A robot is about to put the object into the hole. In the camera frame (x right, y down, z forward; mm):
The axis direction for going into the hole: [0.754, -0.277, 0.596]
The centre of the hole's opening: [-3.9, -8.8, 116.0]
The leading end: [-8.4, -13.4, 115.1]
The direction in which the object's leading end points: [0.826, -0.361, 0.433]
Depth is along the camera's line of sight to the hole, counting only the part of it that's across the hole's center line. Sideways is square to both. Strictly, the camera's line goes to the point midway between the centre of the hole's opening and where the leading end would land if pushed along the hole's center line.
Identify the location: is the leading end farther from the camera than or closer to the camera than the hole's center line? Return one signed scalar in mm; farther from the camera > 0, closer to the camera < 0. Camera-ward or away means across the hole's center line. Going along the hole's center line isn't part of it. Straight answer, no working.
1.7
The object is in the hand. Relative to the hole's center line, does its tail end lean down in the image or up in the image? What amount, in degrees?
5 deg down
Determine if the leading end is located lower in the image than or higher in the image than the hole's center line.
Higher
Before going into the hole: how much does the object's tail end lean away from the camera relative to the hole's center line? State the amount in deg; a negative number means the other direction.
10
